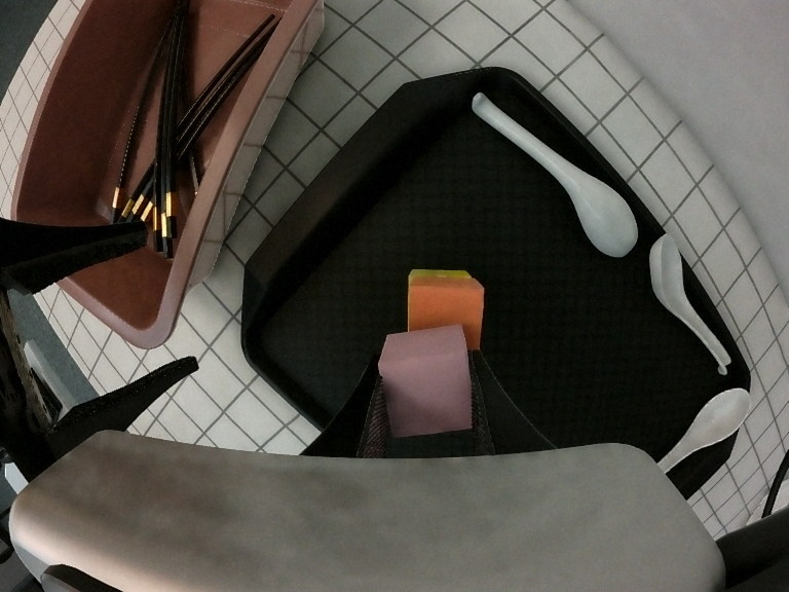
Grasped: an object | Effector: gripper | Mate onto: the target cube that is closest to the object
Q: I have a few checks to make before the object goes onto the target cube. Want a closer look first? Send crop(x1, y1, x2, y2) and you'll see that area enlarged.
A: crop(300, 220, 550, 470)
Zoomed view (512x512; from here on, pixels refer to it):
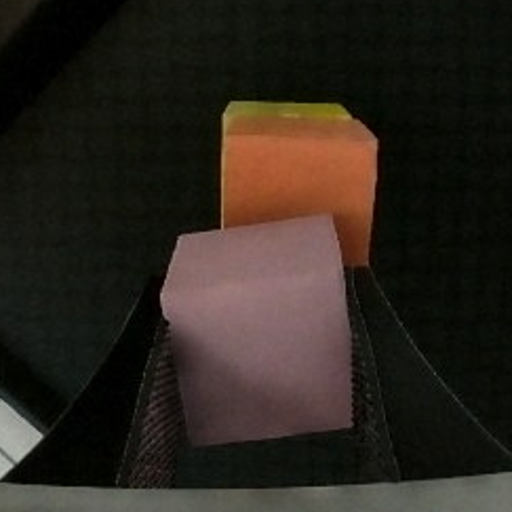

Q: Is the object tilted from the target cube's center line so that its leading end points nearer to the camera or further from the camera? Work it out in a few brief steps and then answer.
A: If it were straight, the object would be seen about 20° from end-on
It's seen about 24° from end-on
Its tail end leans 24 - 20 = 4° further from the camera, so its leading end points nearer to the camera
=> Nearer

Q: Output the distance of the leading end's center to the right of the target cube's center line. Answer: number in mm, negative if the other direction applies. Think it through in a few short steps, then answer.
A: Leading end at [265, 293], target cube at [298, 212]
Gap along the axis ≈ 3.7 mm
Pushed straight on, it lands at [265, 288]
Its miss has a component of 34.9 px to the left
Scale that way ≈ 4.39 px/mm
Offset = 34.9 / 4.39 = 7.9 mm
=> -7.9

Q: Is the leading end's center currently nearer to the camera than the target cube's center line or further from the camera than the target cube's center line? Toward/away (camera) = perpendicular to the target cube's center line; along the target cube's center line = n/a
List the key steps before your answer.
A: Leading end at [265, 293], target cube at [298, 212]
Gap along the axis ≈ 3.7 mm
Pushed straight on, it lands at [265, 288]
Its miss has a component of 74.9 px further from the camera
Scale that way ≈ 4.21 px/mm
Offset = 74.9 / 4.21 = 17.8 mm
=> Further

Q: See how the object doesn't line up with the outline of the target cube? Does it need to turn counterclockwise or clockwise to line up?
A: clockwise

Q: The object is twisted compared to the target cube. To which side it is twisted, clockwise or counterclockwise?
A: Counterclockwise

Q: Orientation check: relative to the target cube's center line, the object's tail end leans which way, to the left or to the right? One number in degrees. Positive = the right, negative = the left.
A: 1

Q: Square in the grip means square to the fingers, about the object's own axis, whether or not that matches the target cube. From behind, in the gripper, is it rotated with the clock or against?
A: against
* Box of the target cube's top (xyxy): [220, 133, 379, 287]
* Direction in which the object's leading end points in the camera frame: [0.09, -0.23, 0.97]
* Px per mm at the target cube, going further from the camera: 4.3
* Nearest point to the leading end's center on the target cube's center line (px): [299, 216]
